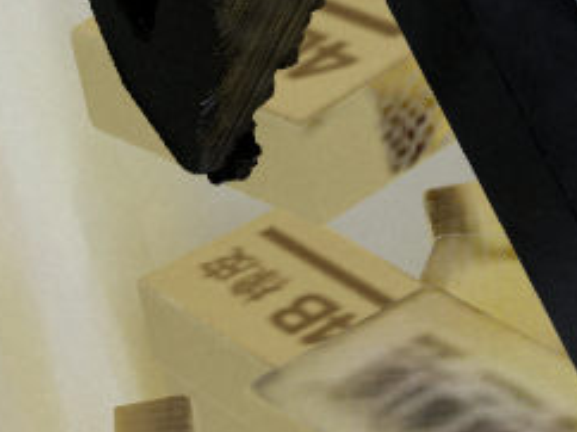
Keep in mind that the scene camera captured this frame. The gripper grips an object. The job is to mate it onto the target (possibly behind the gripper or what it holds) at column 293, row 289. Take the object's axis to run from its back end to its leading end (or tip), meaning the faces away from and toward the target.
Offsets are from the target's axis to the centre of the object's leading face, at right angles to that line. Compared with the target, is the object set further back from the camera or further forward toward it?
Further back

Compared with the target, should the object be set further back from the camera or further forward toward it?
Further forward

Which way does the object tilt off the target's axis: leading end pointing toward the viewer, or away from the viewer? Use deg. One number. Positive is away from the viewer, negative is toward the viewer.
0.8

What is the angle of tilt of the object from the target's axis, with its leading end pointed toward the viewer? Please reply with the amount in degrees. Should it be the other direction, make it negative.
-0.8

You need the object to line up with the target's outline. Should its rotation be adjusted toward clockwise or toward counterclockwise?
It should be adjusted toward clockwise.

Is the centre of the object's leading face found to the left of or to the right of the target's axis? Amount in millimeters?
Right, 2.3 mm

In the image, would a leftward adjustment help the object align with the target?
Yes

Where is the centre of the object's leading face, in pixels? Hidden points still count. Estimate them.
[286, 126]

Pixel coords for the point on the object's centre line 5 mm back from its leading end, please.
[276, 79]

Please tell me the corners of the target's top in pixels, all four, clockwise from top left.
[129, 278], [287, 196], [464, 301], [300, 389]

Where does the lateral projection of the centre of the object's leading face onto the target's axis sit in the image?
[264, 146]

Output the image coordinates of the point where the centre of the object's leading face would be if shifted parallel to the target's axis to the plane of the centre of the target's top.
[314, 268]
